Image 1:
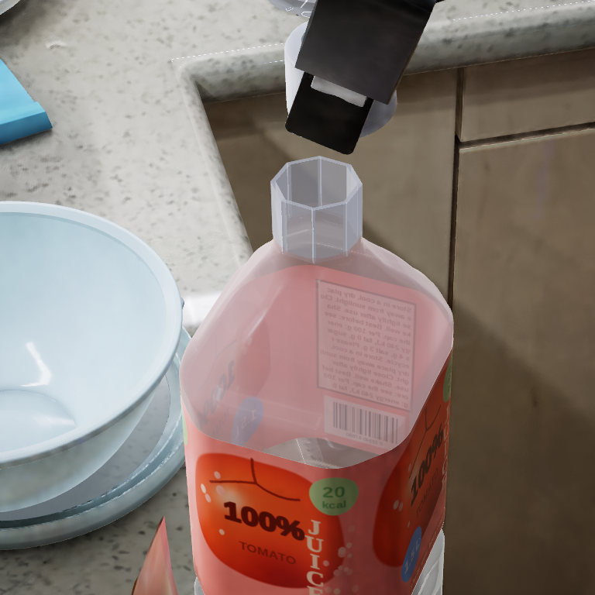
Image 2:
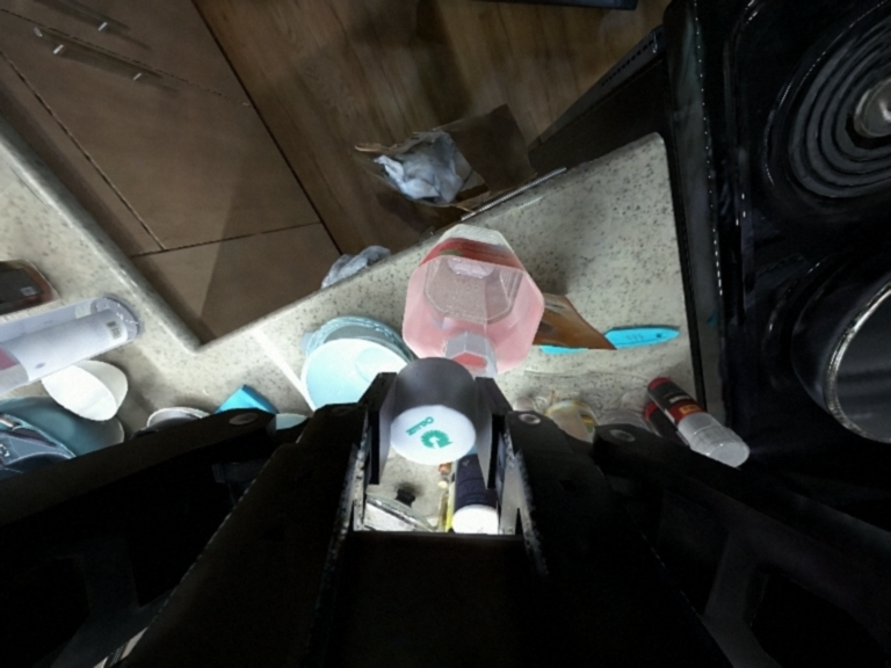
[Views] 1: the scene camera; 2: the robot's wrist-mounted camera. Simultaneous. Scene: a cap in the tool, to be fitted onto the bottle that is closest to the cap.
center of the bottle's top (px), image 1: (316, 182)
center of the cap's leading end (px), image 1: (342, 106)
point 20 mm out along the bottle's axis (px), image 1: (315, 127)
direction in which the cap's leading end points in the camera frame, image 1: [0.11, 0.71, 0.70]
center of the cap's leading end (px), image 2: (434, 389)
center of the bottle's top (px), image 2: (467, 375)
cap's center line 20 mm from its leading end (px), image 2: (432, 429)
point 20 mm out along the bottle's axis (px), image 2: (466, 403)
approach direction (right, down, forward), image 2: [0.09, -0.44, 0.90]
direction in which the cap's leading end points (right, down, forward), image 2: [0.00, -0.50, 0.87]
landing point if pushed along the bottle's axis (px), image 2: (439, 364)
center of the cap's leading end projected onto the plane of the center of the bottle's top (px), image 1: (342, 159)

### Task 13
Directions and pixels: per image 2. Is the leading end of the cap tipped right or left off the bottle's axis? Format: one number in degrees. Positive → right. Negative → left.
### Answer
-6

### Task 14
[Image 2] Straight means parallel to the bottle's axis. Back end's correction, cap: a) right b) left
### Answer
b

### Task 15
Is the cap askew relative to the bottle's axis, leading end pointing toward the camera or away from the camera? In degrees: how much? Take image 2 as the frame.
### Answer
toward, 4°

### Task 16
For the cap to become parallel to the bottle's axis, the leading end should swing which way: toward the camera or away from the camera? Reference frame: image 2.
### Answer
away

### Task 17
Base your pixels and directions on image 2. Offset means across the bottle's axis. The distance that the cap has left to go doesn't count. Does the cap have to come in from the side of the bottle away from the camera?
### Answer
No
